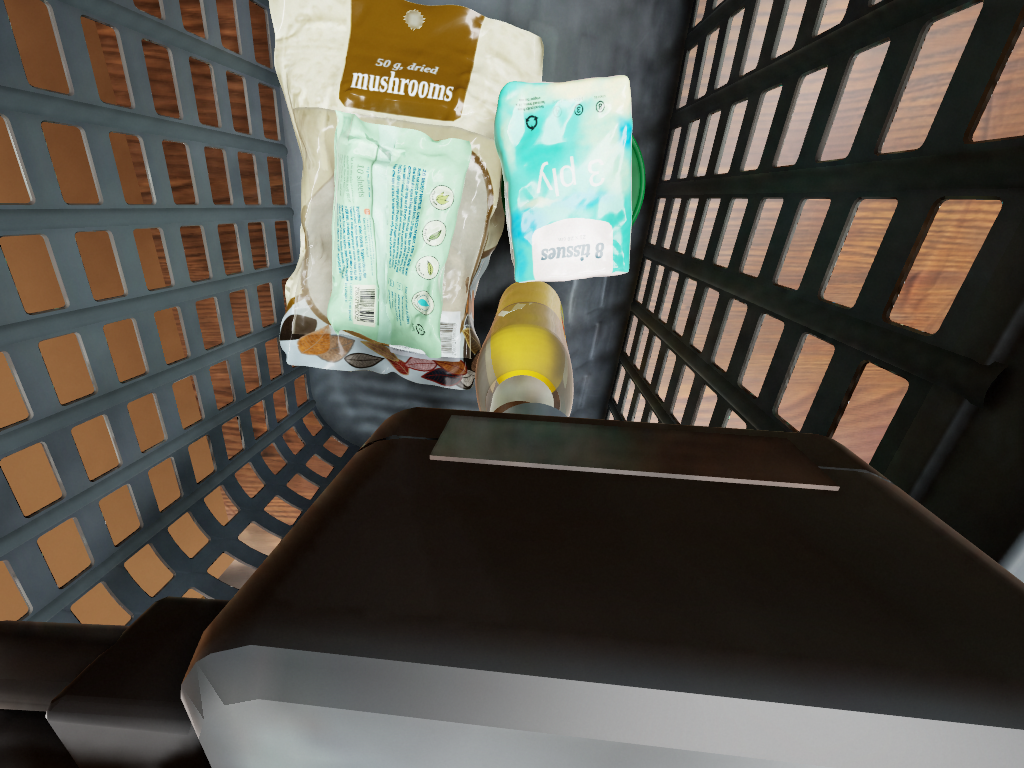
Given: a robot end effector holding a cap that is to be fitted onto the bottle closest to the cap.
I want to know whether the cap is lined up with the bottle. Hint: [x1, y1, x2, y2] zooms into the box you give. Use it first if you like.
[440, 330, 600, 490]
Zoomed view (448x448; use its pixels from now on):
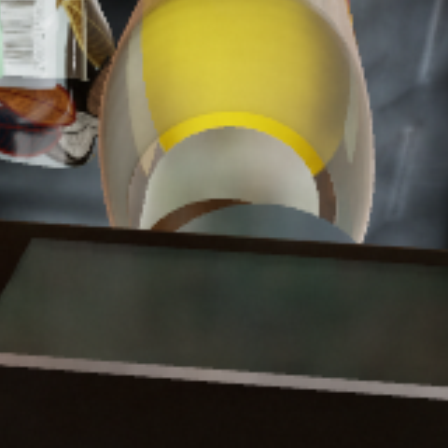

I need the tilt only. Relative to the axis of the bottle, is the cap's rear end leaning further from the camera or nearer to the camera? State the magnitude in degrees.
0°

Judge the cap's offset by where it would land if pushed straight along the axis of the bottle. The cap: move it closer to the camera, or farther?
Farther

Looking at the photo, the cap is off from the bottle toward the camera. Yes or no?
Yes
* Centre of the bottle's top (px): (223, 287)
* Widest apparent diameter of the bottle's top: 191 px
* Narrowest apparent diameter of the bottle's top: 166 px
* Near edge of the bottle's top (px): (229, 200)
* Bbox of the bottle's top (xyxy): [128, 200, 319, 367]
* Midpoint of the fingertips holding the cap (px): (261, 304)
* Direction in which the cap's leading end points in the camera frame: [0.06, -0.40, 0.91]
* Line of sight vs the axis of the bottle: 30°

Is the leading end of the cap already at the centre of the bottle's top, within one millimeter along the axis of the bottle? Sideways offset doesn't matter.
No
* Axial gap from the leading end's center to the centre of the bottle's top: 10.9 mm
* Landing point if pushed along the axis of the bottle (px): (261, 274)
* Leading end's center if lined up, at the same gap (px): (219, 329)
